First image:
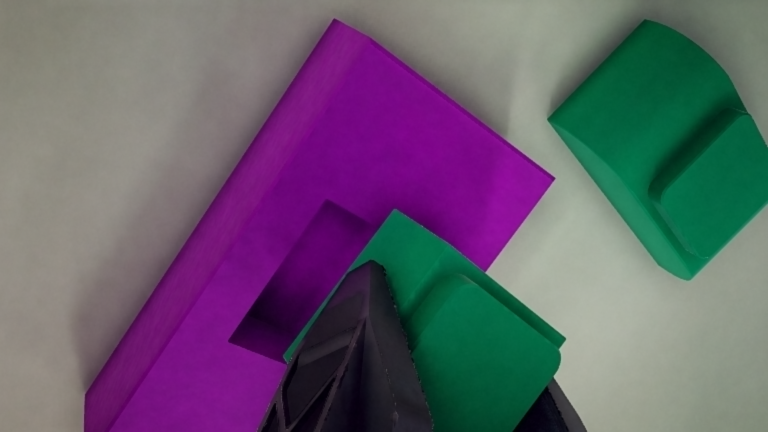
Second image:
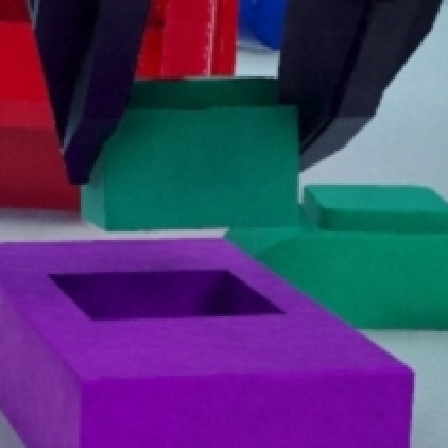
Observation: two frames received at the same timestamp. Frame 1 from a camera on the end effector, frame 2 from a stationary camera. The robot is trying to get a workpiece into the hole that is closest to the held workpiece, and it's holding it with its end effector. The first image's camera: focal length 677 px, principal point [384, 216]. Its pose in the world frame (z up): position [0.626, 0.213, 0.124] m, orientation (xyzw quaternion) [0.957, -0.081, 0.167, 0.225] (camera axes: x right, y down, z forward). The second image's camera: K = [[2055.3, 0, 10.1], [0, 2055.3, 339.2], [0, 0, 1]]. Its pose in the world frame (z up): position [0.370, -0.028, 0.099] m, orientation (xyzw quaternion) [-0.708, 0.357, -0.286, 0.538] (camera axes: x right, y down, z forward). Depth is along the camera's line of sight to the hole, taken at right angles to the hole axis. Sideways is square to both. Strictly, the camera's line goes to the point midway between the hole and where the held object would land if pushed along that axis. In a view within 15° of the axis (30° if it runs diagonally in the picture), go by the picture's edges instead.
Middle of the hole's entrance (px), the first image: [344, 304]
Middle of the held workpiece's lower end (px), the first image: [400, 323]
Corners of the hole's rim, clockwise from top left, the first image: [326, 198], [452, 269], [360, 393], [227, 341]
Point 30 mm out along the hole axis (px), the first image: [405, 405]
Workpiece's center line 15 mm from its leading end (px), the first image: [441, 363]
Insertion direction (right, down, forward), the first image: [-0.36, -0.40, 0.84]
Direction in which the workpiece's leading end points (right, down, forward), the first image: [-0.41, -0.29, 0.86]
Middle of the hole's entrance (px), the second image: [162, 293]
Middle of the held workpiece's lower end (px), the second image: [185, 221]
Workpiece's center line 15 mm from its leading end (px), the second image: [184, 129]
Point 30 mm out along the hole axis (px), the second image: [170, 110]
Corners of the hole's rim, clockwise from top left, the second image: [46, 274], [226, 269], [287, 314], [91, 320]
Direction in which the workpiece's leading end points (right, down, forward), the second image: [0.03, 0.99, 0.14]
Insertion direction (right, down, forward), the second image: [-0.02, 0.97, 0.26]
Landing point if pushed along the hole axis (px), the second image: [182, 285]
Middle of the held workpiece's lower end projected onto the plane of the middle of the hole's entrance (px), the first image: [379, 293]

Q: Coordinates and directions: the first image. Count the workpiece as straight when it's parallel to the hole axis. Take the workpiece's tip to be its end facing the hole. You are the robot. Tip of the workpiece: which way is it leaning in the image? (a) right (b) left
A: b

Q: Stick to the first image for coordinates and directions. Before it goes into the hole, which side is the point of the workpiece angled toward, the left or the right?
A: It's angled toward the left.

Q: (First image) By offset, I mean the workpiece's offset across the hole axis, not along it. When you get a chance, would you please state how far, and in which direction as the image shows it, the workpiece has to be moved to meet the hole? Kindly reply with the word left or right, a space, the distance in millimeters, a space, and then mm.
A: left 6.6 mm

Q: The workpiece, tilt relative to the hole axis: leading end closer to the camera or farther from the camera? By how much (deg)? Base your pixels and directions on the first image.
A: 4° farther

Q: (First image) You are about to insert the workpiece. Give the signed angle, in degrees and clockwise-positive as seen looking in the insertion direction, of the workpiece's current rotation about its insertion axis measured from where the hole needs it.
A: +6°

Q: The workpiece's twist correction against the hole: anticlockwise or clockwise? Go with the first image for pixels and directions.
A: The twist correction is anticlockwise.

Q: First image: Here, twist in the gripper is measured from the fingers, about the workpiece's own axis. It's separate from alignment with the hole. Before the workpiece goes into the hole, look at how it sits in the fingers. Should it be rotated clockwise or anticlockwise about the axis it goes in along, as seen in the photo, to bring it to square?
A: It should be rotated anticlockwise.
